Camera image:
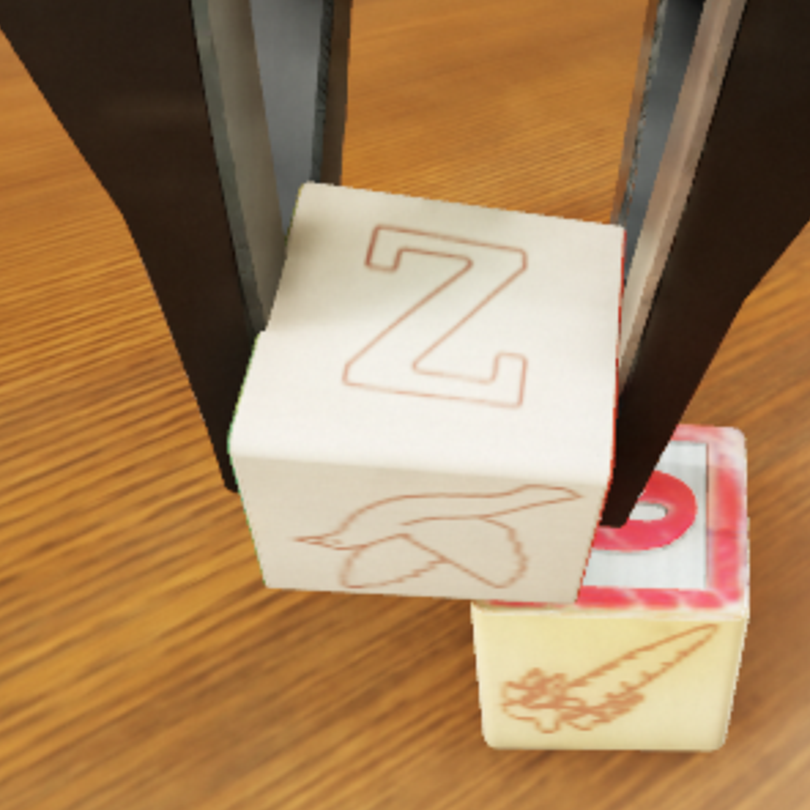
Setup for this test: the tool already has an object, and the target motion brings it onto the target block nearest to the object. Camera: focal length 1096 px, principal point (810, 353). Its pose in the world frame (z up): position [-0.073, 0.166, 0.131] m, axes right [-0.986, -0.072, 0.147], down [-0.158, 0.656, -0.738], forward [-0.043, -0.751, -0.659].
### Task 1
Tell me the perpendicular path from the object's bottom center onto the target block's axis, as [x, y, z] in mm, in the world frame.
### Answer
[-19.1, -3.3, 0.0]
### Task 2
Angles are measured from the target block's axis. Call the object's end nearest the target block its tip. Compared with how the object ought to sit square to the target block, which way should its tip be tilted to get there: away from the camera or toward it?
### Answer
Toward it
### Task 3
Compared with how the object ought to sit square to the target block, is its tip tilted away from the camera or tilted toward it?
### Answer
Away from the camera
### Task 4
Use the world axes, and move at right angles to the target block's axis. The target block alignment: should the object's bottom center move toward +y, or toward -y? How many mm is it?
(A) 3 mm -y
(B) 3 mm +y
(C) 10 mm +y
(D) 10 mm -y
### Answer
A
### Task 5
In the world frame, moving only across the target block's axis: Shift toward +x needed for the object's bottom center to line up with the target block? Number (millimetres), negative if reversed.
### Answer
-19
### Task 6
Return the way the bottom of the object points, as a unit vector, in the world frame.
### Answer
[0.15, -0.19, -0.97]
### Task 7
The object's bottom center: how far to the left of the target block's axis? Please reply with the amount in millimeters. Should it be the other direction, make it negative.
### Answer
19
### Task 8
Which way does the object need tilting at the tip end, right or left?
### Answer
Right
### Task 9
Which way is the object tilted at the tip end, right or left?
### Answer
Left
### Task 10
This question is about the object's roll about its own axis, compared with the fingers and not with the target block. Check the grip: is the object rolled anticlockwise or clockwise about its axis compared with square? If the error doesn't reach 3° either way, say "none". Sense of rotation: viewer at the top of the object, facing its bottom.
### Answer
none
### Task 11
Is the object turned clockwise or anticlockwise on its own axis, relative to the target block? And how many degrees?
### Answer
2° anticlockwise
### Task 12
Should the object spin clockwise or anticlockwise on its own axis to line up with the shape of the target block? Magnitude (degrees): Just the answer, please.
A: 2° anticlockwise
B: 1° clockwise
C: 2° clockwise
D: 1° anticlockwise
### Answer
C
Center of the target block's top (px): (620, 508)
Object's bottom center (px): (445, 475)
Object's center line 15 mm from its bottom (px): (447, 403)
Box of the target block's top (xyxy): [466, 411, 752, 620]
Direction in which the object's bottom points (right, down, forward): [-0.27, 0.57, 0.77]
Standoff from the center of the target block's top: 5 mm
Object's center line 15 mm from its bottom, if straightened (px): (434, 378)
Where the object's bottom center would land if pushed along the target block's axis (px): (448, 505)
